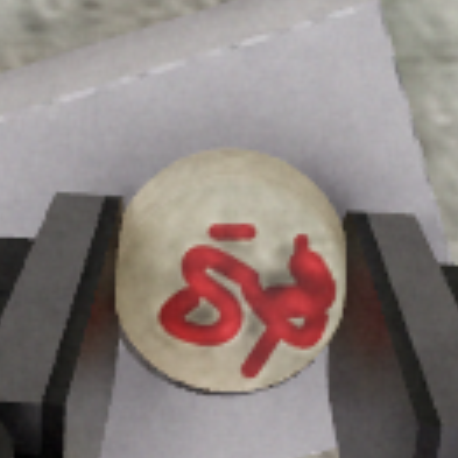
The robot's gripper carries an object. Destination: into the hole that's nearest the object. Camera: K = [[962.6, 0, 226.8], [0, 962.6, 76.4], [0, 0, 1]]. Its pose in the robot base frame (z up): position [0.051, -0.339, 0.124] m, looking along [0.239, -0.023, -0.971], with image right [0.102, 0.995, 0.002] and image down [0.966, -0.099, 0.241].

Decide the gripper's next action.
Shift the object 6.0 mm to the far side. Then push it straight in.
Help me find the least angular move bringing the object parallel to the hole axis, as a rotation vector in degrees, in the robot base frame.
[0, 0, 0]
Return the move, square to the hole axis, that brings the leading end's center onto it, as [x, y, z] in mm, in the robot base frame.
[5.9, -1.1, 0.0]
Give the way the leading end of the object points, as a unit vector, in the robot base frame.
[0.00, 0.00, -1.00]
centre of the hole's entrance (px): [225, 289]
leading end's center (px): [229, 246]
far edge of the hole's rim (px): [225, 396]
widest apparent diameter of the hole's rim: 240 px
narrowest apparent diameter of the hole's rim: 219 px
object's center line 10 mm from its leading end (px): [230, 287]
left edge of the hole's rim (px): [105, 290]
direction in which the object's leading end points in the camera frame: [0.00, -0.24, 0.97]
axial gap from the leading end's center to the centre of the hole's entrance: 1.7 mm
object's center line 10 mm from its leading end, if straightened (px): [230, 287]
